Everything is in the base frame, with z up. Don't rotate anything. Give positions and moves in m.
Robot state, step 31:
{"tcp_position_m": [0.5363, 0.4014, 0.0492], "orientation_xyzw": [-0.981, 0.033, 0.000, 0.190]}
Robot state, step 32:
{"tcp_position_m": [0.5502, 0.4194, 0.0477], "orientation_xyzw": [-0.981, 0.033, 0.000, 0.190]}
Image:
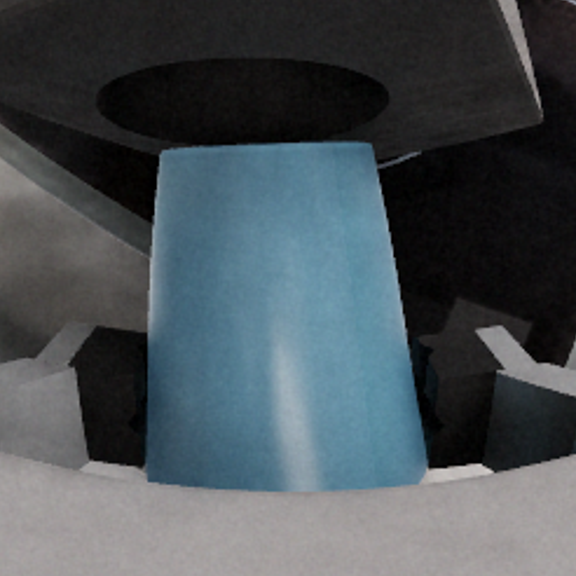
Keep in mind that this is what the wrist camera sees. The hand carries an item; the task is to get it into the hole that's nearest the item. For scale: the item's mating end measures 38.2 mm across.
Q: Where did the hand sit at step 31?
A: [0.5363, 0.4014, 0.0492]
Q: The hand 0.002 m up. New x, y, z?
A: [0.5502, 0.4194, 0.0497]
